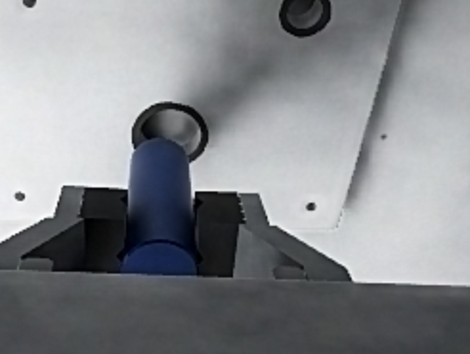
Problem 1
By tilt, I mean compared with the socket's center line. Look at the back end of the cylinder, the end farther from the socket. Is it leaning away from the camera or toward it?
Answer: Toward it

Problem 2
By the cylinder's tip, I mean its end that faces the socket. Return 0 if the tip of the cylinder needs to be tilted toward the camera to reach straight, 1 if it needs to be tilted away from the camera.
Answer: 0

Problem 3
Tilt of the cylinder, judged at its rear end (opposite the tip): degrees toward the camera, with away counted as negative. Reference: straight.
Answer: 7°

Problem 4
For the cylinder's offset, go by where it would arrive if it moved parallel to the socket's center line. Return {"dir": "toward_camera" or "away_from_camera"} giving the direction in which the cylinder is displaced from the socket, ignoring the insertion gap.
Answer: {"dir": "away_from_camera"}

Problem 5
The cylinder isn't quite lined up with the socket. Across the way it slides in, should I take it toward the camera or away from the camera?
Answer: toward

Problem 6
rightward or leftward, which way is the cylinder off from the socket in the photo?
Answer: leftward

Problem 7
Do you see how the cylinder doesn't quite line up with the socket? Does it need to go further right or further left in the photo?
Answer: It needs to go further right.

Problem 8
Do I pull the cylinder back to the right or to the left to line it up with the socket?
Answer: right
